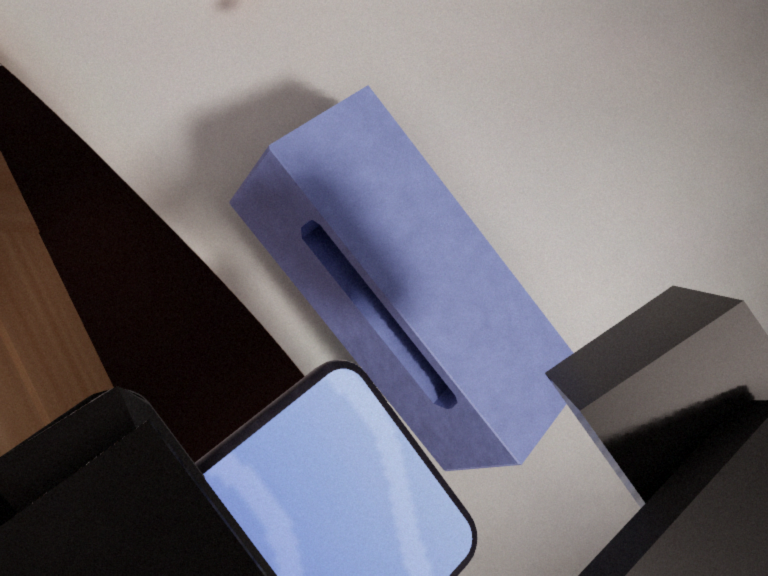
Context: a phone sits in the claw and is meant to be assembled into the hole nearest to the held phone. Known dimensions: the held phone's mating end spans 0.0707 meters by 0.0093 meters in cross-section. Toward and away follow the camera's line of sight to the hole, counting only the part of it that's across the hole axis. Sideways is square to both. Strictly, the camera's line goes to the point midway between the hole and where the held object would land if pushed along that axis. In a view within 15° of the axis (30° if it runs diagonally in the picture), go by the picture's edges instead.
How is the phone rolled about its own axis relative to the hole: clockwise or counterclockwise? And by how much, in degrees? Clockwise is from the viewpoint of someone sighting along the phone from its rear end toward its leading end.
Counterclockwise, 1°
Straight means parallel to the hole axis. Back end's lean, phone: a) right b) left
b
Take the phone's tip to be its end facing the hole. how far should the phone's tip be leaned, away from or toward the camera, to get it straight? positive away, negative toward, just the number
+4°
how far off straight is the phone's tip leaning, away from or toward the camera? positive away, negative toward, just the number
-4°
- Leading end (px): (416, 444)
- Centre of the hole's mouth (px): (378, 317)
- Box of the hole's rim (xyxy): [296, 215, 462, 410]
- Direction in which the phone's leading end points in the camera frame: [0.71, -0.53, 0.46]
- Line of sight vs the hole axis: 59°
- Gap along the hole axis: 22.9 mm
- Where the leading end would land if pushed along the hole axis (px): (461, 393)
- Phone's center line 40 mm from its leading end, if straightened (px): (321, 550)
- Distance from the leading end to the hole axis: 34.8 mm
